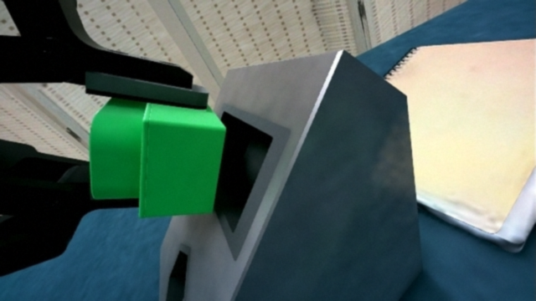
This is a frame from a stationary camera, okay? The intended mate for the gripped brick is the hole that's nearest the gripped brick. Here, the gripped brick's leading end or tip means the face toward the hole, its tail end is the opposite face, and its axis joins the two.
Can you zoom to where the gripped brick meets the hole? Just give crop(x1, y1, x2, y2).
crop(80, 10, 340, 270)
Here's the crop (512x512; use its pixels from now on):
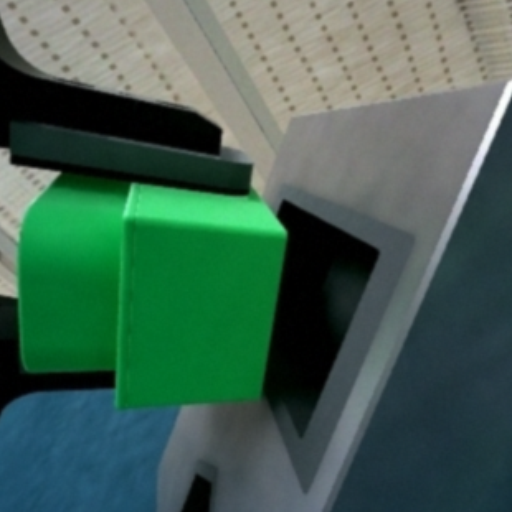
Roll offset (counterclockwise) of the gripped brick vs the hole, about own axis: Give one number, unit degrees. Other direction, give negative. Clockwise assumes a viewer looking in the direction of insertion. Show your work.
Across its leading end, its midline runs from (235, 319) to (253, 187)
Matched to the hole, that would run from (236, 322) to (251, 186)
So it's rolled about 7° clockwise
Final answer: -7
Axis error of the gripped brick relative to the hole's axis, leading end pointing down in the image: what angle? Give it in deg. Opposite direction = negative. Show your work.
Leading end at (244, 256)
30 mm back along its center line: (89, 245)
If it were straight, that would be at (95, 209)
The difference has a component of 36.6 px down in the image
At about 5.09 px/mm, that's 36.6 / 5.09 = 7.2 mm
Its tail end leans asin(7.2 / 30) = 14° that way, so its leading end points up in the image
Final answer: -14
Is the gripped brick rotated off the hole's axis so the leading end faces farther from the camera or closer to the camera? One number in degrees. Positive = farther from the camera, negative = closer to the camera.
-2
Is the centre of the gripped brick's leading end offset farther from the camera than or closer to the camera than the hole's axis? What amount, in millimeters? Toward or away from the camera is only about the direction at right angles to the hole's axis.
farther, 9.6 mm
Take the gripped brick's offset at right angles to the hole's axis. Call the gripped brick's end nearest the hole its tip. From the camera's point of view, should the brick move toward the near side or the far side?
Toward the near side.
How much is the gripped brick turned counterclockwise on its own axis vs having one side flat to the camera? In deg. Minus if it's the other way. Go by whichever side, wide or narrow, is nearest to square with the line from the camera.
-20
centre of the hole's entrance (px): (289, 287)
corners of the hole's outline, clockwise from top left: (282, 198), (381, 250), (301, 441), (241, 306)
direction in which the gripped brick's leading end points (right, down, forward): [0.90, 0.06, 0.44]
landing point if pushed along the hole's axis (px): (281, 268)
